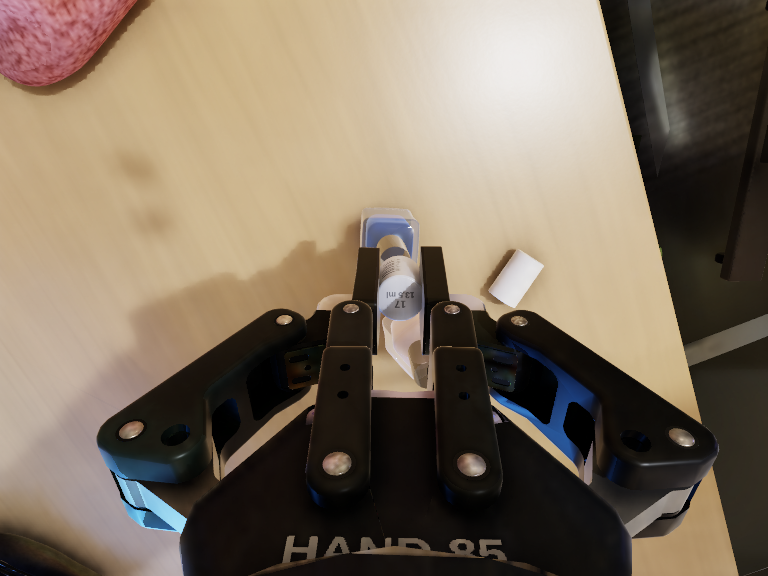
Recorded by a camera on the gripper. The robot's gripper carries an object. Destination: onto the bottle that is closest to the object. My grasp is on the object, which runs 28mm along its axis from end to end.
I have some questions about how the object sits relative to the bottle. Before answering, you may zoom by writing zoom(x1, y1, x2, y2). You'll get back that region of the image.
zoom(350, 210, 450, 310)
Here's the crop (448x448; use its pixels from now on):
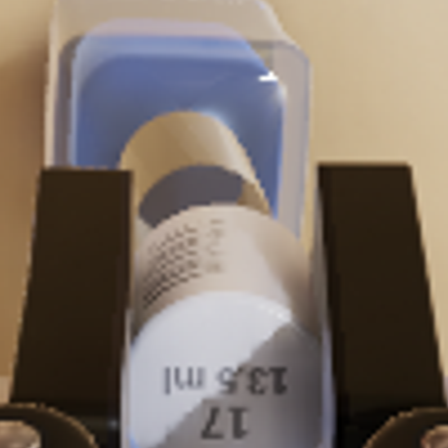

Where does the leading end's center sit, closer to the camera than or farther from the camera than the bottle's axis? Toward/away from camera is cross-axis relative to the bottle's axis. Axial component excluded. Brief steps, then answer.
Leading end at [220, 299], bottle at [202, 233]
Gap along the axis ≈ 11.4 mm
Pushed straight on, it lands at [210, 266]
Its miss has a component of 33.8 px farther from the camera
Scale that way ≈ 10.5 px/mm
Offset = 33.8 / 10.5 = 3.2 mm
So: farther

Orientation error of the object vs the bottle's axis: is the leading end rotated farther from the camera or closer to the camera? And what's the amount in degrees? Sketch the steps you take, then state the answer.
Leading end at [220, 299]
20 mm back along its center line: [223, 368]
If it were straight, that would be at [242, 368]
The difference has a component of 5.5 px closer to the camera
At about 12.05 px/mm, that's 5.5 / 12.05 = 0.5 mm
Its back end leans asin(0.5 / 20) = 1° that way, so its leading end points farther from the camera
So: 1 degree farther
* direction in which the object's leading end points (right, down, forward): [0.02, -0.29, 0.96]
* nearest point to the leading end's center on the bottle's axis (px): [212, 265]
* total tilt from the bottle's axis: 4 degrees
